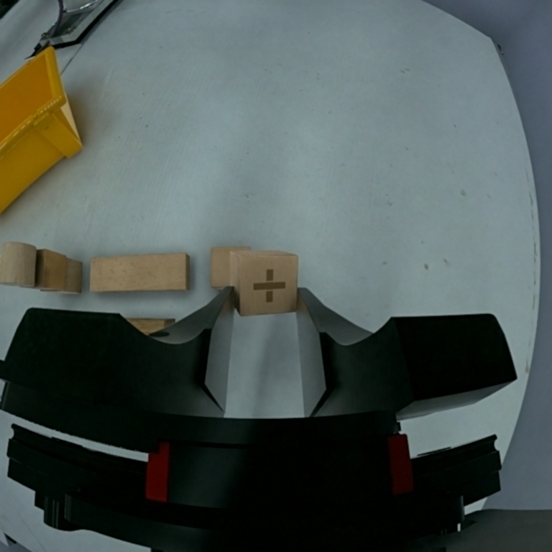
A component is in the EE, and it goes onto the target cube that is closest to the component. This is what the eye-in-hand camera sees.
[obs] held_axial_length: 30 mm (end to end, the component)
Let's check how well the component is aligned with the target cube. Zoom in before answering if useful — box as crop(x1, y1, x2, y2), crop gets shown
crop(170, 220, 330, 380)
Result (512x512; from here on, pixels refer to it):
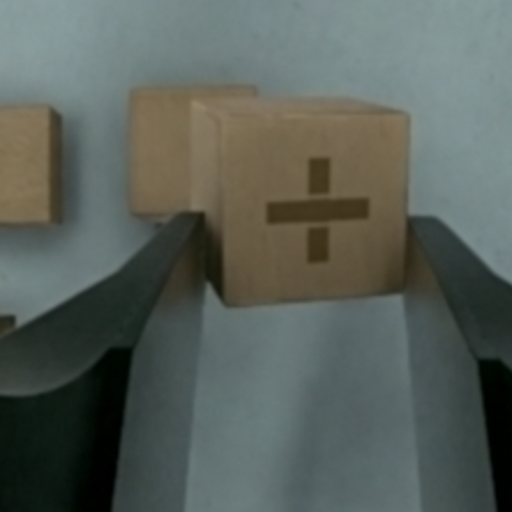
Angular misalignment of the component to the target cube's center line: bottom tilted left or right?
Left
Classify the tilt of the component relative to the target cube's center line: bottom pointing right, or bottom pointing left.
Left
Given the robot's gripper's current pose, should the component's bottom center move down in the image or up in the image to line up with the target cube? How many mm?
Up, 10.9 mm
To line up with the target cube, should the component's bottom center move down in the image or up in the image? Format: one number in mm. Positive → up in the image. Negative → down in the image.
10.9
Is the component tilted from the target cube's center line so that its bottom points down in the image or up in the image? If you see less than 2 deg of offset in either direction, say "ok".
Up
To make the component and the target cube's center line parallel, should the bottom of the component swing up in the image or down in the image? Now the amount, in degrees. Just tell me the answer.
Down, 15.7 deg
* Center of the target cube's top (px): (192, 149)
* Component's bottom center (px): (270, 177)
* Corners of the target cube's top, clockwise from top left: (127, 86), (257, 83), (259, 213), (127, 216)
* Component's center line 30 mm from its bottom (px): (318, 210)
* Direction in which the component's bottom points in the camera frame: [-0.32, -0.17, 0.93]
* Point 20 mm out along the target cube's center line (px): (185, 135)
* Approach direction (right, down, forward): [-0.09, 0.11, 0.99]
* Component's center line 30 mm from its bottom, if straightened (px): (272, 155)
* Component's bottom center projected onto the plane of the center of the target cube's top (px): (268, 197)
